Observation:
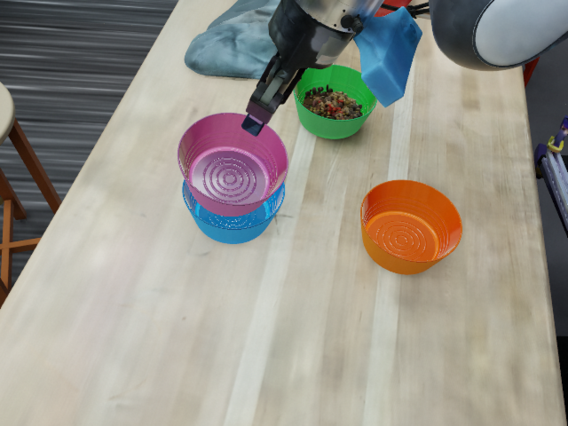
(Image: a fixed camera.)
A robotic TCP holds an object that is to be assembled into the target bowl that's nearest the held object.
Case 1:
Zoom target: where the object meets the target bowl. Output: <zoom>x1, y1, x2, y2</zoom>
<zoom>160, 120, 350, 310</zoom>
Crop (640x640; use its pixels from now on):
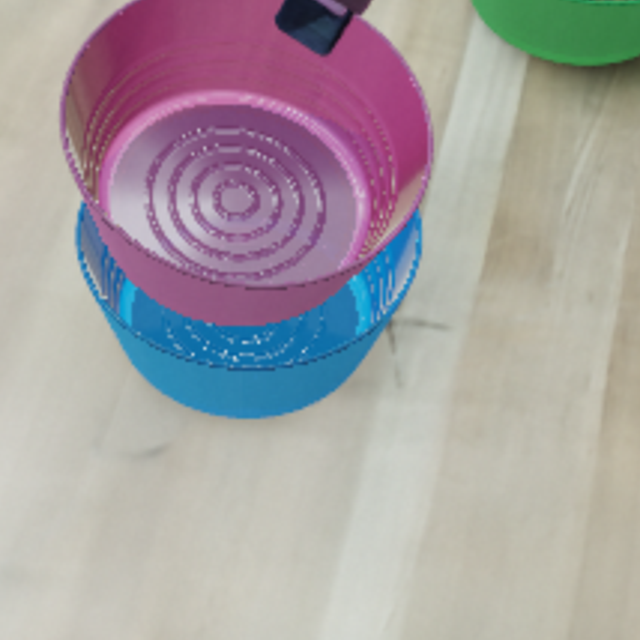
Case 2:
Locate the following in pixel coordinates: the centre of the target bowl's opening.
(250, 228)
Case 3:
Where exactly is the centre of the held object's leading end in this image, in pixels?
(234, 206)
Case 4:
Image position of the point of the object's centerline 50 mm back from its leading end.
(251, 123)
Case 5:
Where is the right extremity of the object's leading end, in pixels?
(370, 217)
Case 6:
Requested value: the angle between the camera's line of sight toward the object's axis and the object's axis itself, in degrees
33°
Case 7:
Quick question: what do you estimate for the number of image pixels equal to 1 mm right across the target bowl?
2.9
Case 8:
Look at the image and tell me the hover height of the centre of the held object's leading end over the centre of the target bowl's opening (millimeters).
12 mm
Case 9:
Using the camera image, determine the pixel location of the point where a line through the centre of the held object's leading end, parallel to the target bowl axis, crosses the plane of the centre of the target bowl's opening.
(233, 229)
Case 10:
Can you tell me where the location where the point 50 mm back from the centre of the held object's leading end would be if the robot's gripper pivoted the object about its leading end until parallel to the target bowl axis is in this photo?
(235, 104)
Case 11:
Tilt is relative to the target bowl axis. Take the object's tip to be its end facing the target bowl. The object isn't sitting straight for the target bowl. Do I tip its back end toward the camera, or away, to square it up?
Away
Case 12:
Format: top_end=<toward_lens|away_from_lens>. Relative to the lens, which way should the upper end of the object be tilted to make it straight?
top_end=away_from_lens
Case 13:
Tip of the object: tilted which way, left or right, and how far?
6° to the left
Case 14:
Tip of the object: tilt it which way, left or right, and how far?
6° to the right
